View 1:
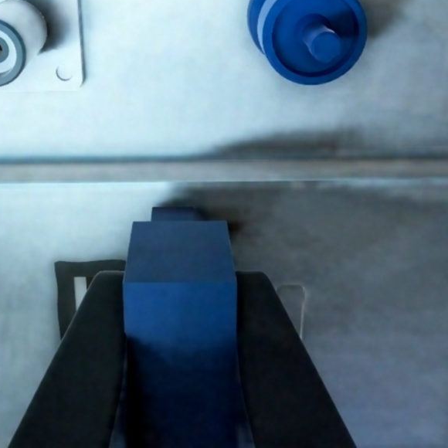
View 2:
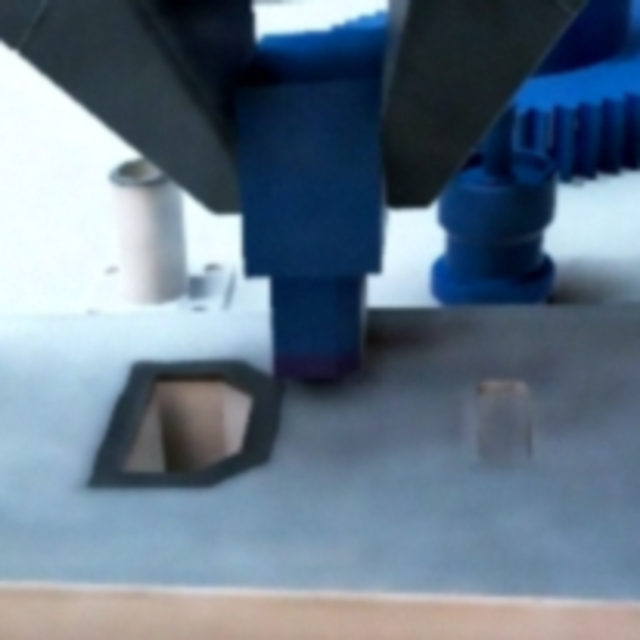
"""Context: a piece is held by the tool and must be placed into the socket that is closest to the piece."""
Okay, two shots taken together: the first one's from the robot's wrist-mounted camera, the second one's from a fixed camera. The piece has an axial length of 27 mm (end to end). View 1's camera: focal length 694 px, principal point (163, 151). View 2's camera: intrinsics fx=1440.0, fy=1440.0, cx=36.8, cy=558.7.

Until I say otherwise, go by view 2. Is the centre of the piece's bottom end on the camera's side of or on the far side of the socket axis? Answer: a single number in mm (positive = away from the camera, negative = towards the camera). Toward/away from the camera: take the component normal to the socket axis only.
11
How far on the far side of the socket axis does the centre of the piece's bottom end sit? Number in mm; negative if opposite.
11
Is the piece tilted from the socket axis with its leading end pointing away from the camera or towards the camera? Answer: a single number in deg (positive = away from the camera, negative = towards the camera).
-4
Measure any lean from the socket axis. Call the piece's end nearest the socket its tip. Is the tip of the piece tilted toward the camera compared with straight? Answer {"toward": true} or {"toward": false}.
{"toward": true}
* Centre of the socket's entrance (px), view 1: (110, 329)
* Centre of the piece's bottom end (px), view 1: (180, 260)
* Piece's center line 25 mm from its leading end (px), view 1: (180, 362)
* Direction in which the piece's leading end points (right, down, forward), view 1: [0.02, -0.29, 0.96]
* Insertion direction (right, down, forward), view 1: [0.02, -0.35, 0.94]
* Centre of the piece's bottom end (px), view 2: (322, 343)
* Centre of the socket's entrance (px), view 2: (192, 420)
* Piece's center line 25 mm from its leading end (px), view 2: (317, 74)
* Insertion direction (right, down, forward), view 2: [0.13, 0.82, 0.55]
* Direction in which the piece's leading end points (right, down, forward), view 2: [0.12, 0.86, 0.50]
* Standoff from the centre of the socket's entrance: 1 mm
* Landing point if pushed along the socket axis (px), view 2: (323, 356)
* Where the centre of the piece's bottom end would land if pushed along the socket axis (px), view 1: (180, 256)
